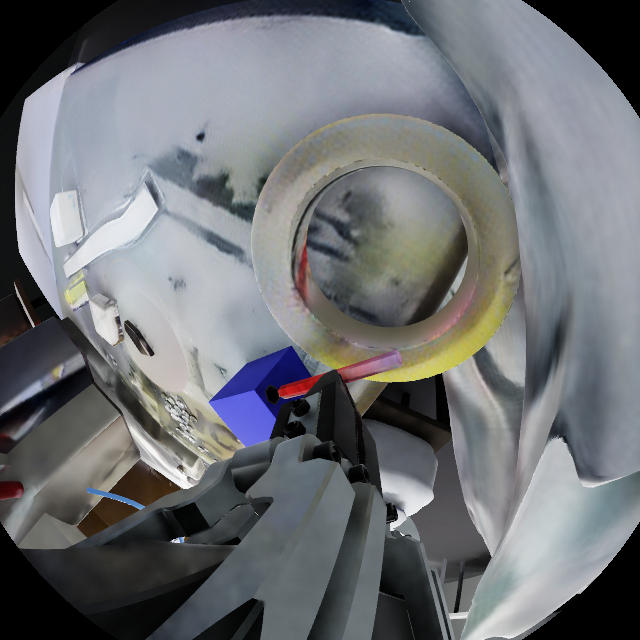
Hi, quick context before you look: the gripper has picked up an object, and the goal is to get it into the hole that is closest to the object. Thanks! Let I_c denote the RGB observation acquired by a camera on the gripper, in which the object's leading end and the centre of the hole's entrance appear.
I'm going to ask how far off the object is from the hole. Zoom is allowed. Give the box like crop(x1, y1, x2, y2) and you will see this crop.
crop(230, 330, 330, 430)
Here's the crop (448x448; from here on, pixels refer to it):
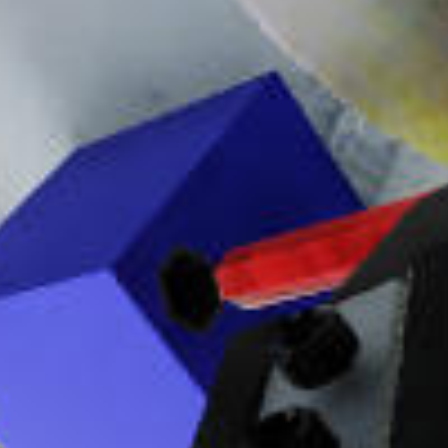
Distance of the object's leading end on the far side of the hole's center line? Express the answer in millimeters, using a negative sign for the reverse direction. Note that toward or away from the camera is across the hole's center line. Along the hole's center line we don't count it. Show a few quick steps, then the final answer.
Leading end at (233, 280), hole at (191, 289)
Gap along the axis ≈ 4.5 mm
Pushed straight in, it lands at (205, 287)
Its miss has a component of 14.6 px further from the camera
Scale that way ≈ 5.99 px/mm
Offset = 14.6 / 5.99 = 2.4 mm
Final answer: 2.4
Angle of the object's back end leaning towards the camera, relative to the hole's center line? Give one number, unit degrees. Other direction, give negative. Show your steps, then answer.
If it were straight, the object would be seen about 48° from end-on
It's seen about 48° from end-on
Its back end leans 48 - 48 = 0°
Final answer: 0
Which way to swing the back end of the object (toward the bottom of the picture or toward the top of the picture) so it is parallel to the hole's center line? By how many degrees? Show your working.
Leading end at (233, 280)
20 mm back along its center line: (373, 243)
If it were straight, that would be at (373, 243)
The difference has a component of 0.4 px toward the top of the picture
At about 9.63 px/mm, that's 0.4 / 9.63 = 0.0 mm
Its back end leans asin(0.0 / 20) = 0° that way
Final answer: 0 deg
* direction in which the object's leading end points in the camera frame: [-0.80, 0.35, 0.48]
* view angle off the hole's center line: 46 deg
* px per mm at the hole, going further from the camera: 6.1
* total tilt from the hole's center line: 0 deg
